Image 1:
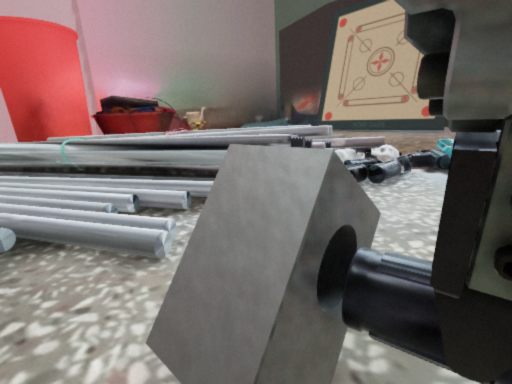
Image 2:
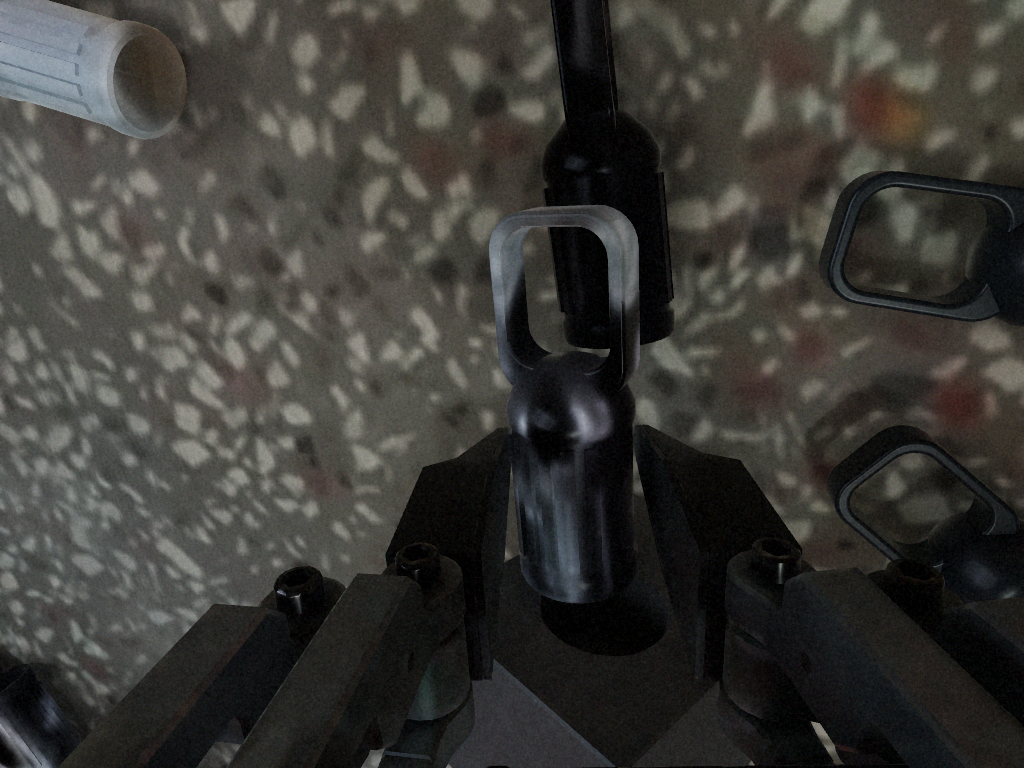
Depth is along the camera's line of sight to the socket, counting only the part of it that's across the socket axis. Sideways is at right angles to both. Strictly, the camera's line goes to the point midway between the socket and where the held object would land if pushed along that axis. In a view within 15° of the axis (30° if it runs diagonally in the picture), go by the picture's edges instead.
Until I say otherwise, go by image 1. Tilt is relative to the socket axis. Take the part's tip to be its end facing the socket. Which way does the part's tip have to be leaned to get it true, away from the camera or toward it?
Away
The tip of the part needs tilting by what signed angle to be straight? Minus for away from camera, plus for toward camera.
-4°
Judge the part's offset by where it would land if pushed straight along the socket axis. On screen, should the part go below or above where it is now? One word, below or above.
above
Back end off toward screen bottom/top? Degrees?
Toward screen top, 4°
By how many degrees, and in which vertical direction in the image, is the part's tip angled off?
4° down
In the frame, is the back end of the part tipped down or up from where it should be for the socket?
up
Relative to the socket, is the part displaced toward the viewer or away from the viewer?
Away from the viewer
